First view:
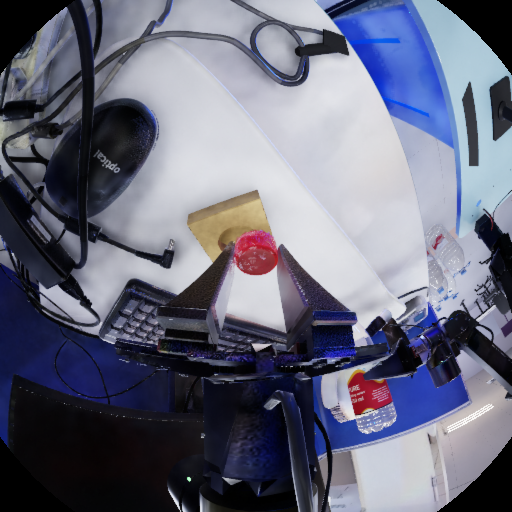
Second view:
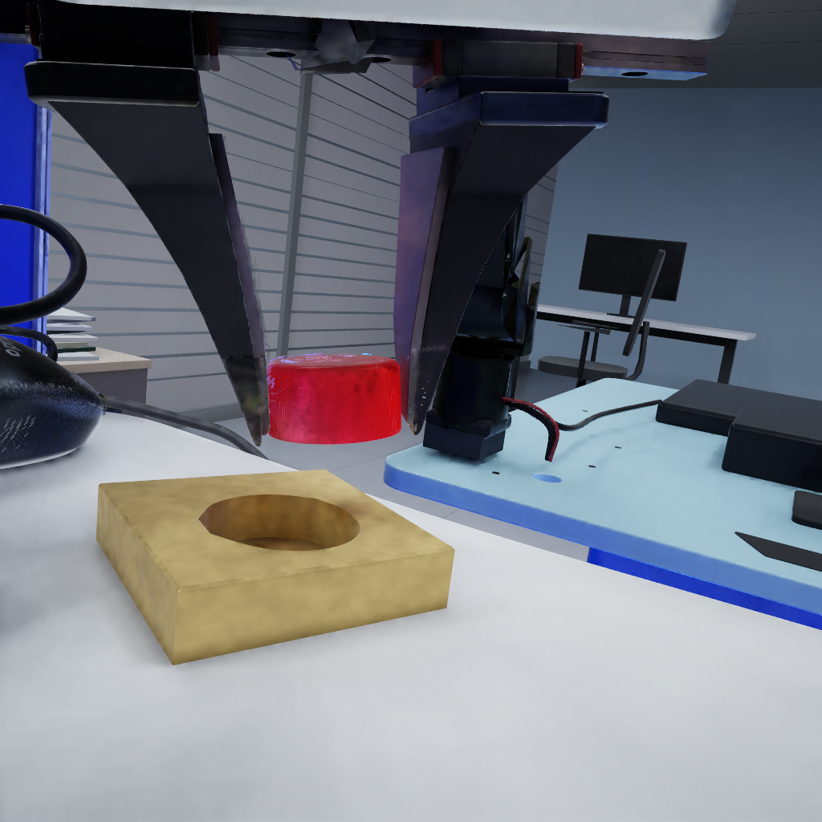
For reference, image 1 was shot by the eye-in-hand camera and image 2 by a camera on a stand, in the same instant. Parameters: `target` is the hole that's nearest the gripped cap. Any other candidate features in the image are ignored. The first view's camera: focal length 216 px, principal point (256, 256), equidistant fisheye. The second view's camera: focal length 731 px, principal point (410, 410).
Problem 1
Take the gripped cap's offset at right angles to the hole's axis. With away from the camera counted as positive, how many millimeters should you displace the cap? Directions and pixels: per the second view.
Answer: -13.6 mm
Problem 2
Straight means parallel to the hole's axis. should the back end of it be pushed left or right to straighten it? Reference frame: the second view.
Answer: right
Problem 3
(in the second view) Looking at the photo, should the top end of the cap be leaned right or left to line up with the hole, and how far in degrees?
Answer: Right, 7°
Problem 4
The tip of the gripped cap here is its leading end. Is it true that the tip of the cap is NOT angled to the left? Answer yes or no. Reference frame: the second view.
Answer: yes
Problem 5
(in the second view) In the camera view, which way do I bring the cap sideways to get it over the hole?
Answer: To the left
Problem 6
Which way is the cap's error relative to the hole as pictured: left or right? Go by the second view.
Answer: Right
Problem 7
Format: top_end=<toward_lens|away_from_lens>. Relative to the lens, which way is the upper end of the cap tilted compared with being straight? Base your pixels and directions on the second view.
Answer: top_end=away_from_lens
